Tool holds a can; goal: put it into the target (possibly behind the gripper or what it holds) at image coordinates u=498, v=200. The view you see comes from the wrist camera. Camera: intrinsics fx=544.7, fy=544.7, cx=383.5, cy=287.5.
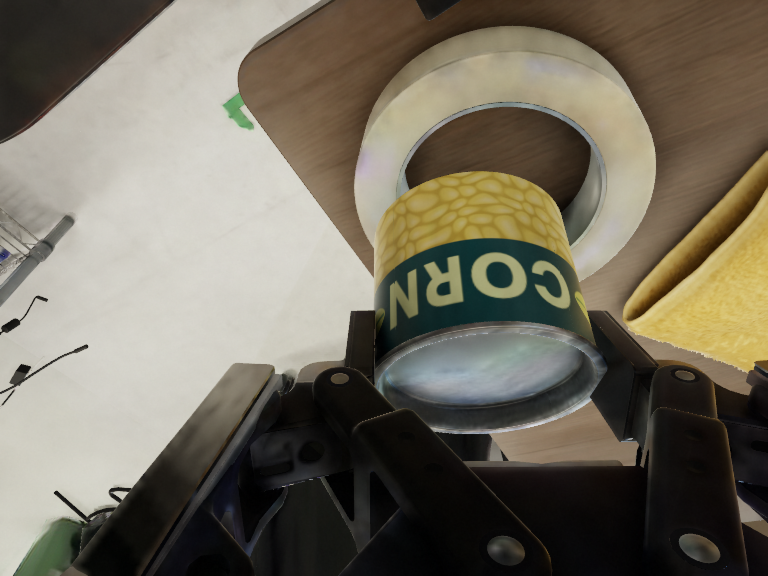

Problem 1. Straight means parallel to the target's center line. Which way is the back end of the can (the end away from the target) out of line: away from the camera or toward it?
Away from the camera
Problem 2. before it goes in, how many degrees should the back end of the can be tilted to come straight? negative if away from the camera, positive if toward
+11.6°
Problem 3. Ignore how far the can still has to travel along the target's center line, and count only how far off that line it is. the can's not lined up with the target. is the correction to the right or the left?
to the right
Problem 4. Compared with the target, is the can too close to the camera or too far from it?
Too close
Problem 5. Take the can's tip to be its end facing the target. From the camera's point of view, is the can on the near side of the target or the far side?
The near side.
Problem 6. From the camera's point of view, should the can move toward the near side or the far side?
Toward the far side.
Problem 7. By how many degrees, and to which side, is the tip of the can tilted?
3.8° to the left
